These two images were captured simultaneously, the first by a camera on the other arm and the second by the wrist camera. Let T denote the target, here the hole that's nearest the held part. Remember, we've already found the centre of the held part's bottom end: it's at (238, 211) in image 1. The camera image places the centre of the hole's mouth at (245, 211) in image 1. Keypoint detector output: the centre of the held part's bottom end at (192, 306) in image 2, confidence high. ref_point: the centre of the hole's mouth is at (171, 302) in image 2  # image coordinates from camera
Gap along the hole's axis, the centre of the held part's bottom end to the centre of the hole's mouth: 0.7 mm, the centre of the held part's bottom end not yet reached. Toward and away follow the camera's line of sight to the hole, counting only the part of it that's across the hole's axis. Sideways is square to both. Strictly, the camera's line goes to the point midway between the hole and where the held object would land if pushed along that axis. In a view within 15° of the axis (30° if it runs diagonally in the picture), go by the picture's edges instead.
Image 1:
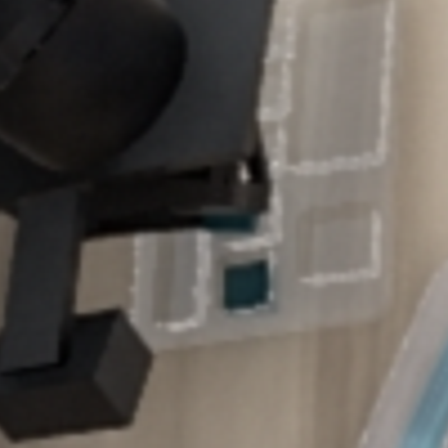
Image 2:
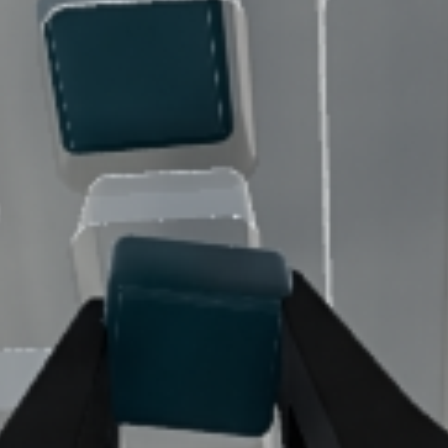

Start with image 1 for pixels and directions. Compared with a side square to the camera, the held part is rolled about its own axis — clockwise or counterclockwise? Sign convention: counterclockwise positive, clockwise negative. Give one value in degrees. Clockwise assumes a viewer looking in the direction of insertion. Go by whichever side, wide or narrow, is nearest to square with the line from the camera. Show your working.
Across its leading end, its midline runs from (233, 237) to (244, 186)
Square to the camera, that would run from (221, 233) to (255, 190)
So it's rolled about 30° counterclockwise
Final answer: 30
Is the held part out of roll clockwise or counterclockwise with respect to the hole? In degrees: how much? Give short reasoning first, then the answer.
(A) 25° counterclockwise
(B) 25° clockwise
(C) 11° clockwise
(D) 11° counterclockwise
Across its leading end, its midline runs from (233, 237) to (244, 186)
Matched to the hole, that would run from (237, 237) to (239, 187)
So it's rolled about 11° clockwise
Final answer: C
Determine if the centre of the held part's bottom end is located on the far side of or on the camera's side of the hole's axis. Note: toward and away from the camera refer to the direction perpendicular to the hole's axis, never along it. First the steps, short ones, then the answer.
Image 1: leading end at (238, 211), hole at (245, 211)
Image 2: leading end at (192, 306), hole at (171, 302)
Let g be the gap along the axis, d the offset away from image 1's camera, and s the offset downward in image 1
s ≈ 1.6 mm
In image 1 it looks 2.0 mm out along the axis: 0.52 g + 0.85 d = 2.0
In image 2 it looks 2.5 mm across the axis (right is positive): 0.79 d + 0.62 s = 2.5
Solving: g = 0.7 mm, d = 1.9 mm
Final answer: far side
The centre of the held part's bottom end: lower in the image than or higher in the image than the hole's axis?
lower
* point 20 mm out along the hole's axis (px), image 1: (224, 193)
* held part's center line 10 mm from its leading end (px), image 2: (192, 367)
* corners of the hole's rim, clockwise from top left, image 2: (67, 227), (259, 217), (268, 373), (89, 380)
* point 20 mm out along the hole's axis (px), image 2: (167, 441)
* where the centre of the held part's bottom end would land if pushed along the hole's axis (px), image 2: (192, 302)
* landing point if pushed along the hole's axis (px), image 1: (239, 212)
